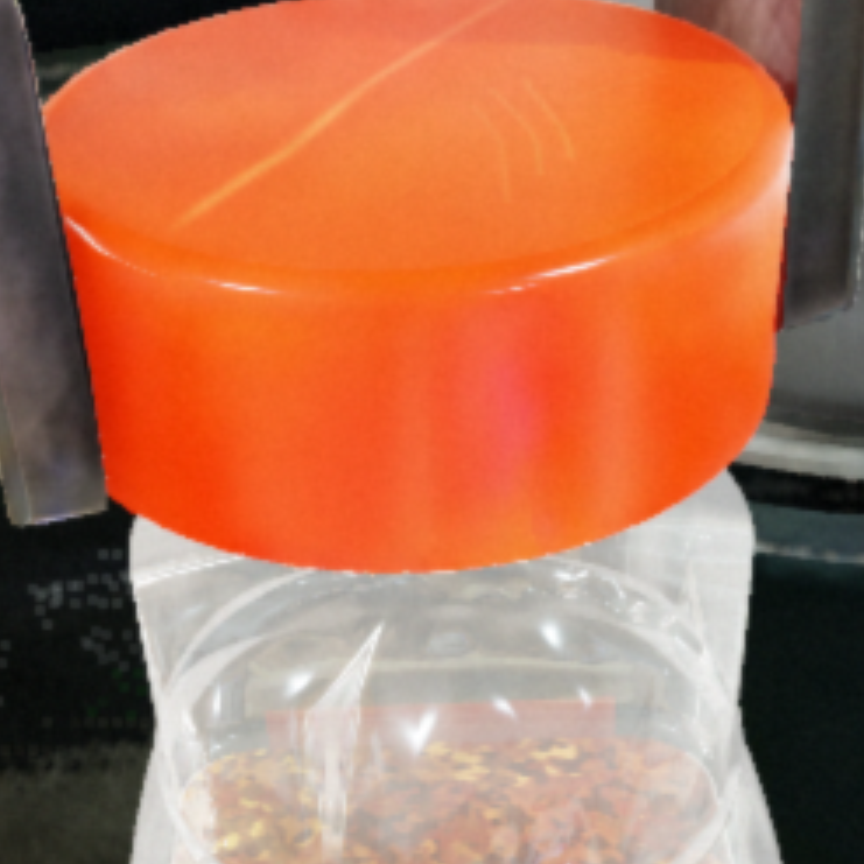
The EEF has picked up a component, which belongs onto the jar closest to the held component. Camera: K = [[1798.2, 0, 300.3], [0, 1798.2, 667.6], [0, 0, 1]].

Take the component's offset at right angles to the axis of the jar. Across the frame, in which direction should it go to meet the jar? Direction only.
right
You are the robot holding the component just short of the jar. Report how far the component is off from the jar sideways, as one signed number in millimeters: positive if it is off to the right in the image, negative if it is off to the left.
-1.7 mm
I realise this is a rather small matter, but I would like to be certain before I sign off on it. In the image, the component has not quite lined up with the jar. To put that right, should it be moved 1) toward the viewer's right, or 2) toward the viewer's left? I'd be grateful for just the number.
1
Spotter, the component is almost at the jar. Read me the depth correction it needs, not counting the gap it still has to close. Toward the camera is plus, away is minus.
+4.8 mm
